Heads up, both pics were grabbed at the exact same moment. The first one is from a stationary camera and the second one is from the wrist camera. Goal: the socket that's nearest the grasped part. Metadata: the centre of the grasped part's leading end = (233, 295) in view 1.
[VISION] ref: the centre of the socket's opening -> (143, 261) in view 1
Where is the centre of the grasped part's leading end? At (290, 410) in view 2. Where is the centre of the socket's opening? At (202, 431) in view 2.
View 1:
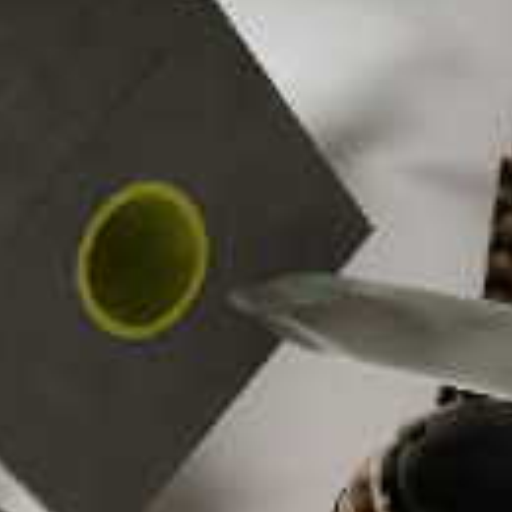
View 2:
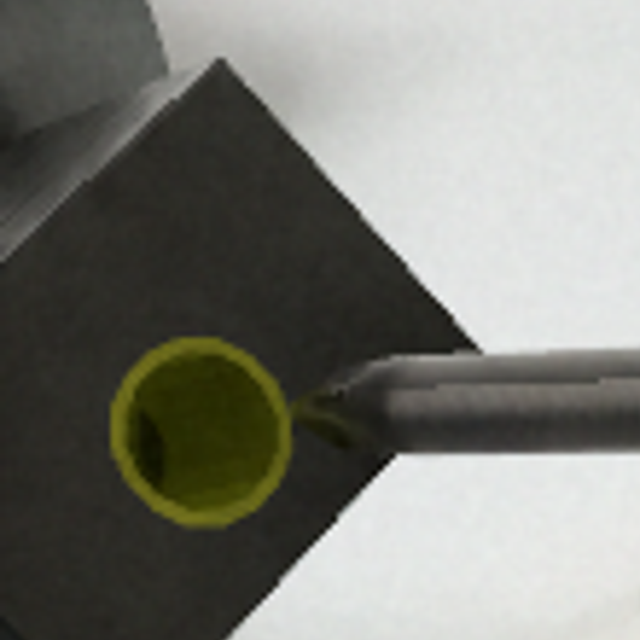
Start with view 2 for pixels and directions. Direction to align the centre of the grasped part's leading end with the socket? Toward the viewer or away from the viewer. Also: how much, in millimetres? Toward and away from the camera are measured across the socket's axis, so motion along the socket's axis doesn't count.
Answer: 0.0 mm
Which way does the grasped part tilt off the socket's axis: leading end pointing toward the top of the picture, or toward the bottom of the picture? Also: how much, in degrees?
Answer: 6 deg up
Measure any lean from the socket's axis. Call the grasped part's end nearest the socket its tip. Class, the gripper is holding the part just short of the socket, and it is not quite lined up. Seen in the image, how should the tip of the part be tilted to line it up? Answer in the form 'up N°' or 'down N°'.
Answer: down 6°
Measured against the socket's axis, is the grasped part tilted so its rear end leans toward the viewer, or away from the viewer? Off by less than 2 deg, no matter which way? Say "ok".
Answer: Toward
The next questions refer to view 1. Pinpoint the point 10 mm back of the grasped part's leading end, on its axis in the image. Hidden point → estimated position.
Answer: (329, 315)
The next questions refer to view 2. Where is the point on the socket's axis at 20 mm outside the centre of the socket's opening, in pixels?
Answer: (374, 388)
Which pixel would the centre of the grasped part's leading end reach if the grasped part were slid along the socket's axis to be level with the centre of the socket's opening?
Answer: (202, 432)
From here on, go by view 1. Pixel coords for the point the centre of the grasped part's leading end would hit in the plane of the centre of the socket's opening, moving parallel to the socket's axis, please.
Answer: (143, 260)
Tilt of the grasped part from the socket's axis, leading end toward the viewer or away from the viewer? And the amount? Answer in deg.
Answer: 1 deg away
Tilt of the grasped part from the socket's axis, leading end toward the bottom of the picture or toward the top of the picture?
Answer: Down
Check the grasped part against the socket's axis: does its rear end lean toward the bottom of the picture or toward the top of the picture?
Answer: Up
